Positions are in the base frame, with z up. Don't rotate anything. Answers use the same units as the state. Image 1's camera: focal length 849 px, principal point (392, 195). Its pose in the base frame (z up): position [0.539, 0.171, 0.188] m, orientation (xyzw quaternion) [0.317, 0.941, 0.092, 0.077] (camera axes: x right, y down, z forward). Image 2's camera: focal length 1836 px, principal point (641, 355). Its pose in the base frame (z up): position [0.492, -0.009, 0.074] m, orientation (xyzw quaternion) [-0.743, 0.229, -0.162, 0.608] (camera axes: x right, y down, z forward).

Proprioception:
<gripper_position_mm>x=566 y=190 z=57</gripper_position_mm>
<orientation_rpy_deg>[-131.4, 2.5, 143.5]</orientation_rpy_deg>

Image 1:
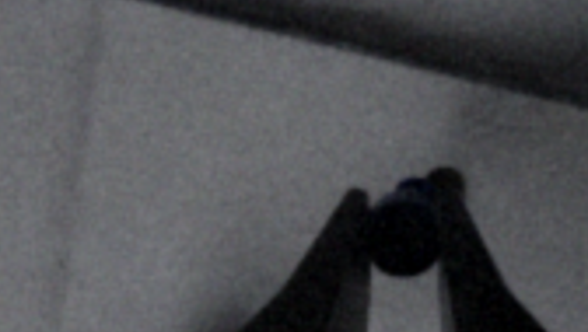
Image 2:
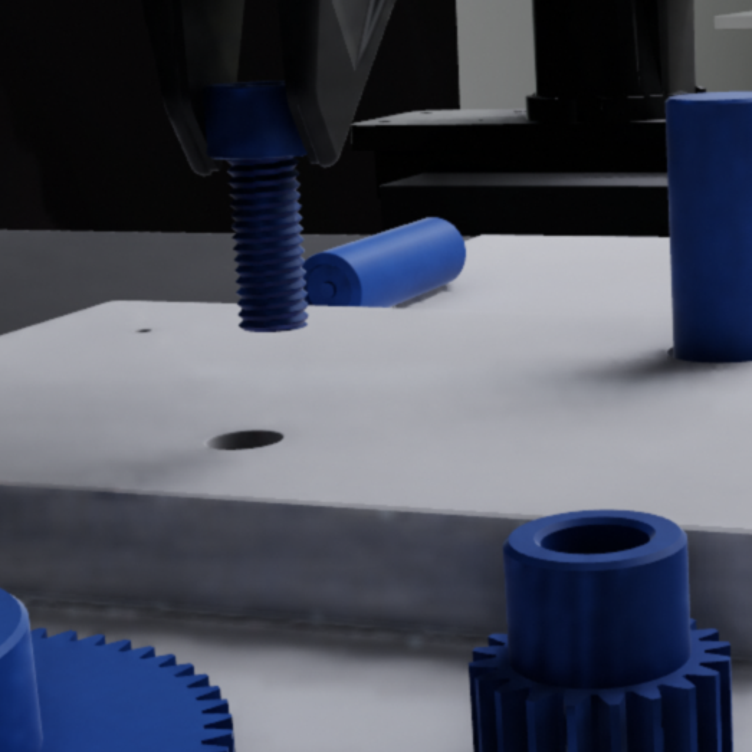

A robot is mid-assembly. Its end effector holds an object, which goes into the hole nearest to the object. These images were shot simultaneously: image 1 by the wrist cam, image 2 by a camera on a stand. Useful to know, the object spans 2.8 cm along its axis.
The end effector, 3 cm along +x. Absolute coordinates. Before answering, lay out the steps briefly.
Now at x=566 y=190 z=57
Move by x=30 y=0 z=0
x: 566 + 30 = 596
y: 190 + 0 = 190
z: 57 + 0 = 57
Answer: x=596 y=190 z=57
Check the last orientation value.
[-131.4, 2.5, 143.5]
